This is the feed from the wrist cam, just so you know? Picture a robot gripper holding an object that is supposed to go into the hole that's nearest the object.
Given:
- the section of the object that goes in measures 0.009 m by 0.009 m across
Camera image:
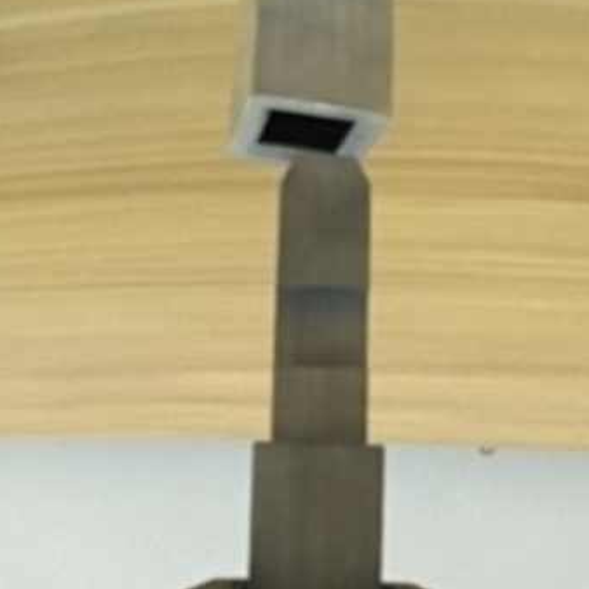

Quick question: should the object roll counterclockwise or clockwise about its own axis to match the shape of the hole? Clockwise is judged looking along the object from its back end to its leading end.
Clockwise
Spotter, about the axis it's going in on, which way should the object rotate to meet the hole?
Clockwise
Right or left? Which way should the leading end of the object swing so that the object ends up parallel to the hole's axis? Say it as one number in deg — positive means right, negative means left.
1
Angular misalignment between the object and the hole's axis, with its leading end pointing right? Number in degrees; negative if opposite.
-1
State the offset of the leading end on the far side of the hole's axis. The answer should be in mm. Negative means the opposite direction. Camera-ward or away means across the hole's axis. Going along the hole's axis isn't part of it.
-3.2
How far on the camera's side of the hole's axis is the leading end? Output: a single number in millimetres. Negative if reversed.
3.2
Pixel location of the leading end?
(324, 166)
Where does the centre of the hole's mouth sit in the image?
(305, 138)
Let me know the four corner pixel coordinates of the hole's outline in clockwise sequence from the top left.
(268, 110), (364, 124), (338, 164), (250, 152)
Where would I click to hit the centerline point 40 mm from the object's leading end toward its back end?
(314, 552)
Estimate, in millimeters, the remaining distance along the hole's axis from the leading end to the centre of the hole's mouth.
5.0 mm
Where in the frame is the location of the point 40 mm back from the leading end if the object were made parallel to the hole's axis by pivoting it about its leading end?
(309, 552)
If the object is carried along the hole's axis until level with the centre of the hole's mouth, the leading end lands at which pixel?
(325, 125)
